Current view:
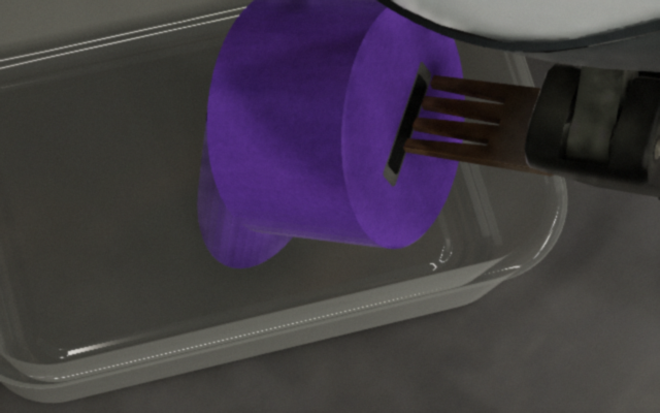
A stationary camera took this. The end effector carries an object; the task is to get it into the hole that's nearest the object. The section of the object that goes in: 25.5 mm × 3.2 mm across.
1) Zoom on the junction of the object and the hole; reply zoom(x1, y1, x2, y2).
zoom(340, 0, 570, 230)
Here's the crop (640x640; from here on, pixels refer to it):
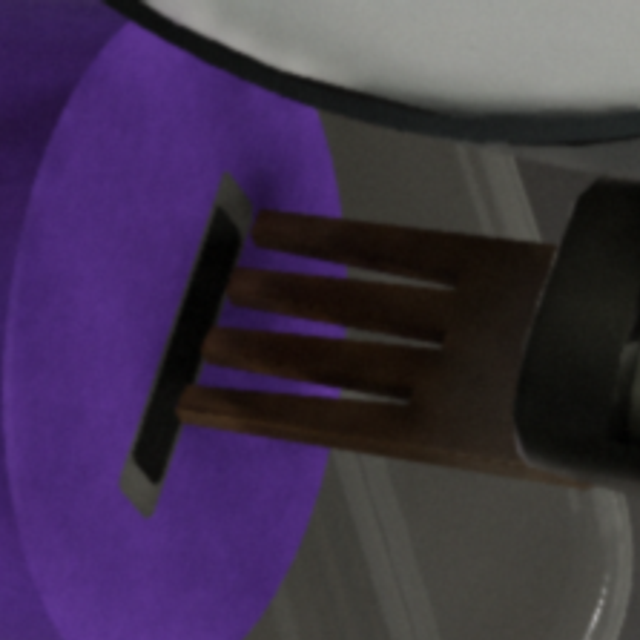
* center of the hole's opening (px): (187, 345)
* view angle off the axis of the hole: 61 degrees
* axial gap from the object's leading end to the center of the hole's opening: 4.5 mm
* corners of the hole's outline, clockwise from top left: (218, 201), (243, 235), (157, 489), (131, 458)
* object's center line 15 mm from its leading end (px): (358, 335)
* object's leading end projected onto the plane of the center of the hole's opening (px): (178, 311)

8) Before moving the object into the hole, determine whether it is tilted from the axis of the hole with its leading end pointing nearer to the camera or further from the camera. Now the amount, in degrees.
3 degrees nearer

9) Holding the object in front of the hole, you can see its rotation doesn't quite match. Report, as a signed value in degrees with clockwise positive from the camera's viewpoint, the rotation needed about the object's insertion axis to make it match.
-7 degrees

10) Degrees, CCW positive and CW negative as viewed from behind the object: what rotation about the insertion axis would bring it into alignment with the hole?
7°

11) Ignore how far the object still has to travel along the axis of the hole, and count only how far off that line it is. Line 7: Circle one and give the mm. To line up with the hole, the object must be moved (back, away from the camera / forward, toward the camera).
Back, away from the camera, 2.5 mm

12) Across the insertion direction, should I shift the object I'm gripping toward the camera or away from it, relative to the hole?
I should shift it away from the camera.
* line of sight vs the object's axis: 65 degrees

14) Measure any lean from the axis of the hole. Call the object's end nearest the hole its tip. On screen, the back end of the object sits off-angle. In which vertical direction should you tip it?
Up
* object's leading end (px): (219, 314)
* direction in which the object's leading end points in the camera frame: [-0.88, -0.15, 0.46]
